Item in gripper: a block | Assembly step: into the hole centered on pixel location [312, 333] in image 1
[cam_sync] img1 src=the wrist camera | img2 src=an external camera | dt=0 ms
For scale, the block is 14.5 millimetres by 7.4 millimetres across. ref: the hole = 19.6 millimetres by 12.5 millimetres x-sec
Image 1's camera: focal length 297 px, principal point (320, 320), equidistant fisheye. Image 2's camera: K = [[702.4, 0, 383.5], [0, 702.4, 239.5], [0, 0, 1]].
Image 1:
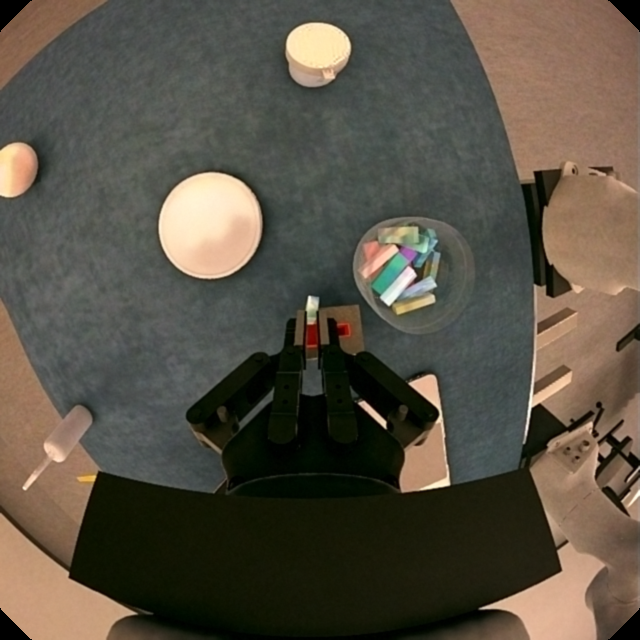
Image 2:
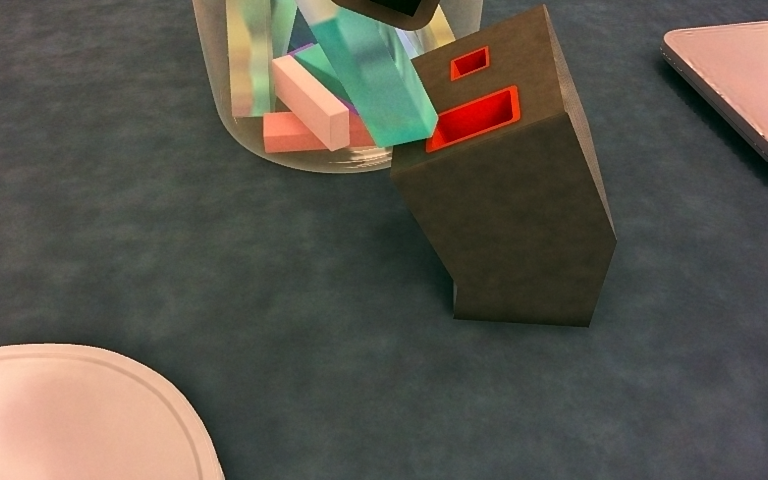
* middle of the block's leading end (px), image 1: (309, 315)
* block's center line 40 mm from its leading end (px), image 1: (312, 307)
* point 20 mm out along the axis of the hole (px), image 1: (313, 330)
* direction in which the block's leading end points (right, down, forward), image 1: [-0.09, 0.13, 0.99]
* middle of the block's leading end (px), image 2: (408, 134)
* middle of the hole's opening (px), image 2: (471, 118)
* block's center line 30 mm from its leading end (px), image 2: (350, 23)
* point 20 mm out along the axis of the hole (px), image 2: (436, 47)
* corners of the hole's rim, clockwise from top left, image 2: (433, 118), (510, 89), (513, 119), (432, 148)
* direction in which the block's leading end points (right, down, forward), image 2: [0.43, 0.69, 0.58]
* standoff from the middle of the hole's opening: 2.9 mm
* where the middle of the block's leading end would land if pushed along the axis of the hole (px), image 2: (413, 143)
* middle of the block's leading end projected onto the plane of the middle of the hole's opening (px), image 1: (309, 315)
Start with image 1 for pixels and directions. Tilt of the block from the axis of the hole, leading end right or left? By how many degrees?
left, 1°
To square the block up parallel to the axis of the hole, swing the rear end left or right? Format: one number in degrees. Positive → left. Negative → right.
1
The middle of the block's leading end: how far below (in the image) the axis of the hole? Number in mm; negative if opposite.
-14.5
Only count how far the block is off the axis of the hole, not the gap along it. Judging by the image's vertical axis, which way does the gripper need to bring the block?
Down
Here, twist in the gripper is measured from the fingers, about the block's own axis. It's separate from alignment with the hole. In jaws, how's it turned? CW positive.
+7°
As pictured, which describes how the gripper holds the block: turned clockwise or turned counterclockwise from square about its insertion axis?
It's held turned clockwise from square.
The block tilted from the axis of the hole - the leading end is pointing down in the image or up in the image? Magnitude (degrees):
up, 1°
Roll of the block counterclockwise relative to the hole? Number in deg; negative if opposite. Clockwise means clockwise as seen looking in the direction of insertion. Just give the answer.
-12
